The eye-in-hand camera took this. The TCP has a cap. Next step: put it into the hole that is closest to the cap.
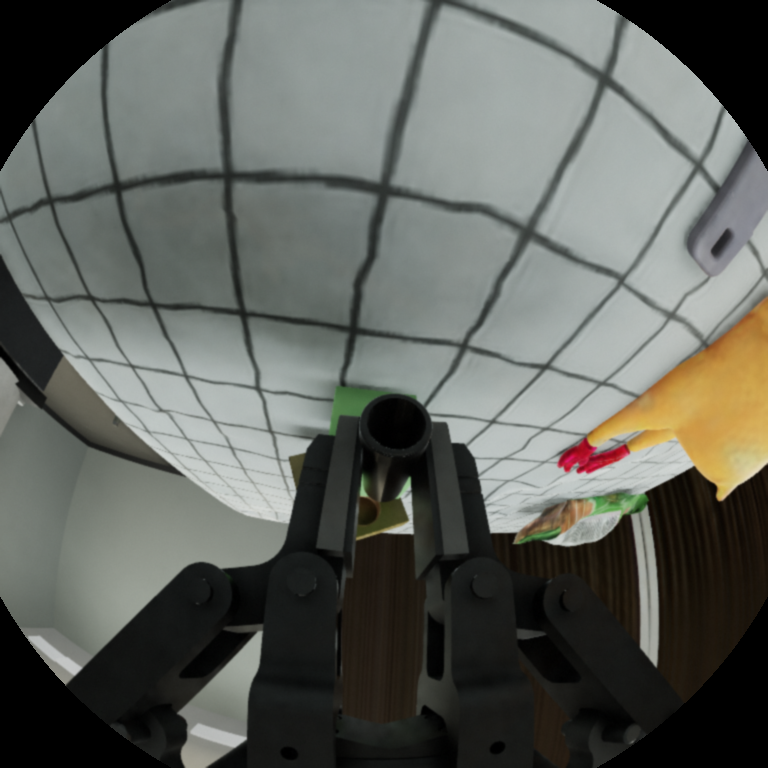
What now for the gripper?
Tilt the cap's tail end 4 degrees right and 2 degrees down in the image, pivoting on its leading end. Shift the cap 3.3 mm left. Then push it straight in.

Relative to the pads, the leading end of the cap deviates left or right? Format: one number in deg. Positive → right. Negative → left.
0
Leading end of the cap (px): [382, 483]
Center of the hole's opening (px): [362, 508]
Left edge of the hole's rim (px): [345, 507]
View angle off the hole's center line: 12 degrees

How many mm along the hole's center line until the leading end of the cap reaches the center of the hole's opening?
Hard to tell from nearly end-on: roughly 42 to 59 mm. A side view would help.
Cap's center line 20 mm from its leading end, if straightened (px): [392, 465]
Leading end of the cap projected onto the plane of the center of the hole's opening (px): [369, 509]
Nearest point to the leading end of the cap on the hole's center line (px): [373, 481]
